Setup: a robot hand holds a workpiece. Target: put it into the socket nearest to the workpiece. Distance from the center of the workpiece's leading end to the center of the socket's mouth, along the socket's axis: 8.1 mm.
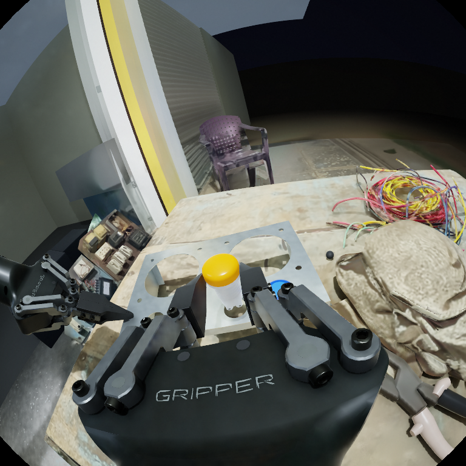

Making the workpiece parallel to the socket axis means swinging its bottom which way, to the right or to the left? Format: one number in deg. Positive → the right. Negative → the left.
0.6
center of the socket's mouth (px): [235, 308]
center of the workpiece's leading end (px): [234, 304]
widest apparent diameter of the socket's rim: 24 px
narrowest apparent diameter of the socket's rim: 19 px
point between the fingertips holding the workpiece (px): [221, 269]
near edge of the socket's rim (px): [239, 317]
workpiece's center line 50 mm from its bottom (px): [218, 263]
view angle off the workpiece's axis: 37.2°
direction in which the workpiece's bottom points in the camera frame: [0.22, 0.79, 0.57]
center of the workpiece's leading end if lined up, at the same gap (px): [233, 302]
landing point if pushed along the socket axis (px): [236, 309]
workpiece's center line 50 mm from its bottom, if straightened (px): [217, 263]
